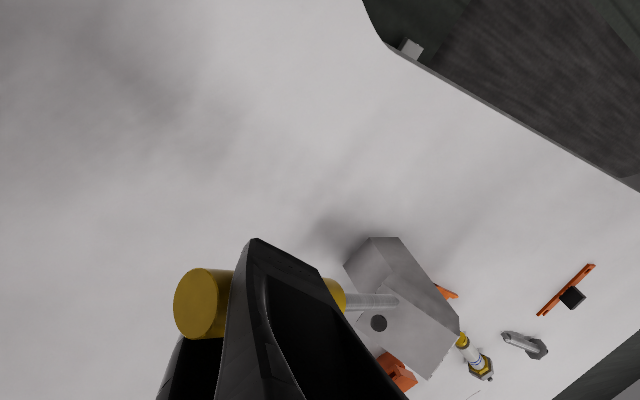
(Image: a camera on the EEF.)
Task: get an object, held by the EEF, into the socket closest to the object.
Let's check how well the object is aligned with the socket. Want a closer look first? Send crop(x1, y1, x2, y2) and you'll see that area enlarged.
crop(350, 240, 470, 360)
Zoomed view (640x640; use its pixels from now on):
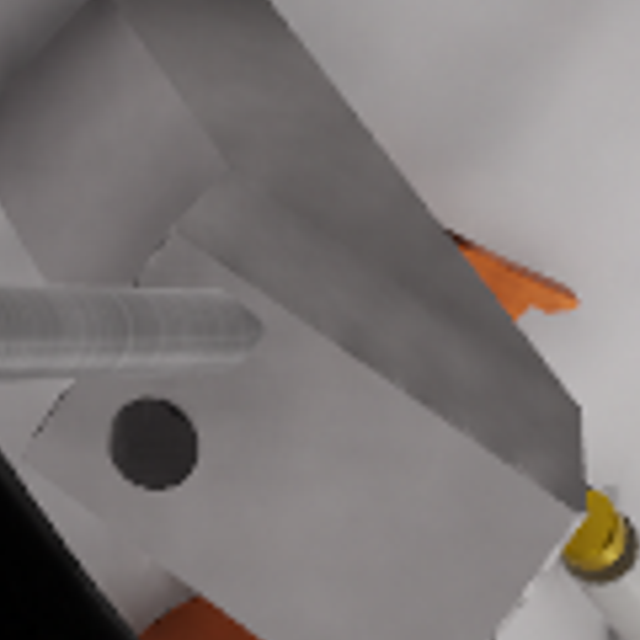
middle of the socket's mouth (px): (152, 443)
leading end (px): (249, 331)
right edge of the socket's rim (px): (199, 447)
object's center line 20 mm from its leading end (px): (124, 331)
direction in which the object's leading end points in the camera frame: [0.57, 0.19, 0.80]
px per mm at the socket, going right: 12.2
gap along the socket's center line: 12 mm
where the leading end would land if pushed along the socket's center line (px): (267, 300)
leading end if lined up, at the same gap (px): (127, 483)
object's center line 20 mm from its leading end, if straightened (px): (212, 394)

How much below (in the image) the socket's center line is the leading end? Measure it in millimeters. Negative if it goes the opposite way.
-12

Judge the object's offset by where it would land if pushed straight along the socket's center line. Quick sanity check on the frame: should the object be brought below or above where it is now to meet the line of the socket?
Below

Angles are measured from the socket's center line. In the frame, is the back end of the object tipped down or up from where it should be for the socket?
up

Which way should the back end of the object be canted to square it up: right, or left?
It should be canted right.

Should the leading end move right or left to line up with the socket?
left

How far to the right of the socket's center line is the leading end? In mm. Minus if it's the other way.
+9
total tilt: 21°
